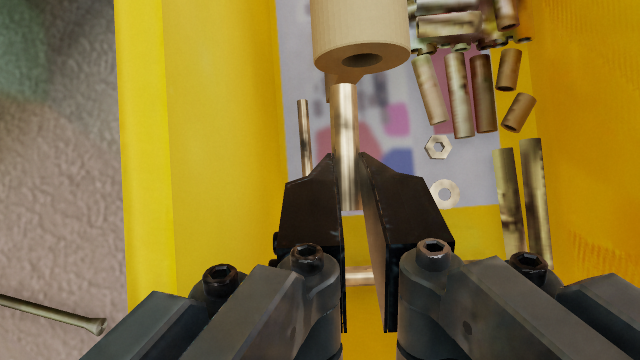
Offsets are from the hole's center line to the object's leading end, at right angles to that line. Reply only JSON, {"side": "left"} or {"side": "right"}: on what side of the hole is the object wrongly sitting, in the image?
{"side": "left"}
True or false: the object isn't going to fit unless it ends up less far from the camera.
False
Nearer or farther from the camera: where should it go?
farther
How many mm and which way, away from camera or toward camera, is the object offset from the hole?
7.4 mm toward the camera.
